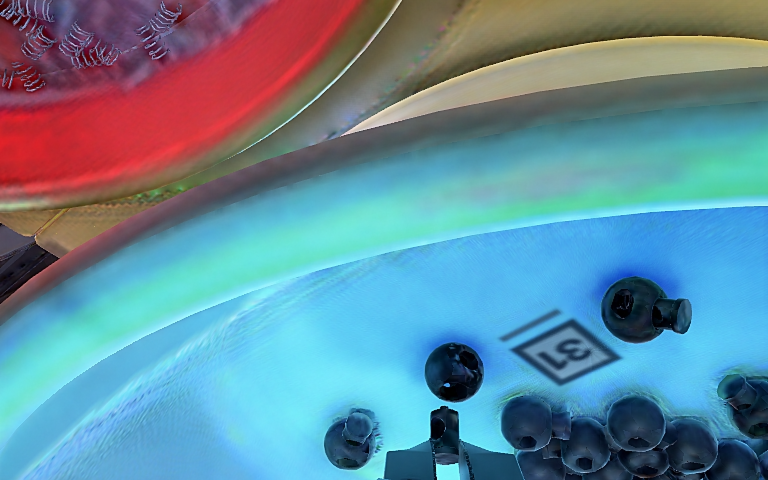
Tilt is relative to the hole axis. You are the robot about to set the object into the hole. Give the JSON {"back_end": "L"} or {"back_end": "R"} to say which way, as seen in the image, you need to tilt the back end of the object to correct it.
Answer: {"back_end": "L"}
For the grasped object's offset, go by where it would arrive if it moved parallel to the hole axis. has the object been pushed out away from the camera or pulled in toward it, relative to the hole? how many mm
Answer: pulled in toward the camera, 3.1 mm
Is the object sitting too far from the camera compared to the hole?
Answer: No
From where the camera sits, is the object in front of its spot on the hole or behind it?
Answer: in front
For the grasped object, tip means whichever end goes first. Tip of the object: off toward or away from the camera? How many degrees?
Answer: Toward, 9.3°
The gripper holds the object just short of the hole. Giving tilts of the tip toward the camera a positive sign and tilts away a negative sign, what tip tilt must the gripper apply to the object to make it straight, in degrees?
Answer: -9.3°
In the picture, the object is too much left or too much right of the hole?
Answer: Too much left
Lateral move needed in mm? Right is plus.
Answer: 2.7 mm
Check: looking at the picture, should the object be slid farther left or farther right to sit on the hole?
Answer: Farther right
